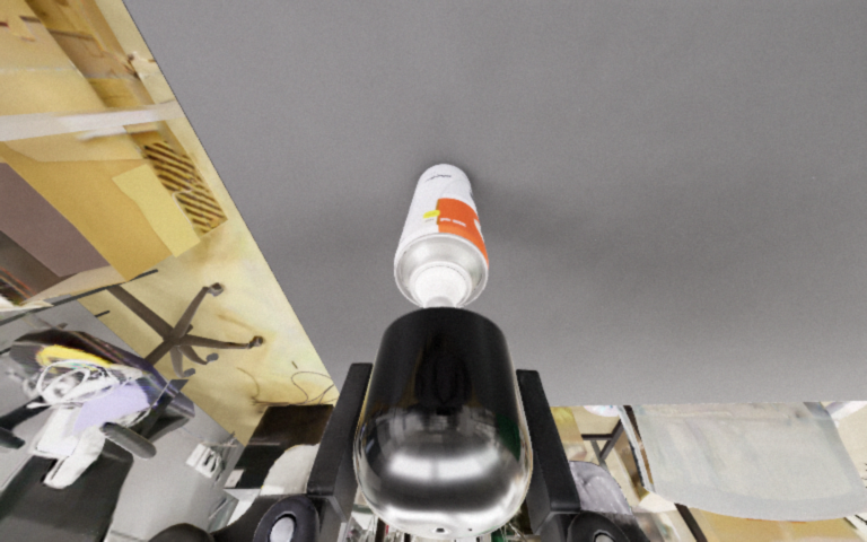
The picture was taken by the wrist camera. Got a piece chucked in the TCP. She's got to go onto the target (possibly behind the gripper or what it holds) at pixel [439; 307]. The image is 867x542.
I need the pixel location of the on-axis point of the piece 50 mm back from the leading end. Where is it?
(440,517)

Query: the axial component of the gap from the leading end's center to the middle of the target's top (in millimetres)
20.9 mm

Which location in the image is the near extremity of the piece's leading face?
(445,305)

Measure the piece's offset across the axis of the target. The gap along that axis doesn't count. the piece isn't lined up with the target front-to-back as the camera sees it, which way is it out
back, away from the camera

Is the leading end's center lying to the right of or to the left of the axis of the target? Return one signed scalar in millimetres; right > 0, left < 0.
+2.2

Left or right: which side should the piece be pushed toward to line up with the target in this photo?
left

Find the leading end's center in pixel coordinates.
(443,353)

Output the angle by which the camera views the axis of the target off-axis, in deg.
42.6°

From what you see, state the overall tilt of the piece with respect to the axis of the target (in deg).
0.4°
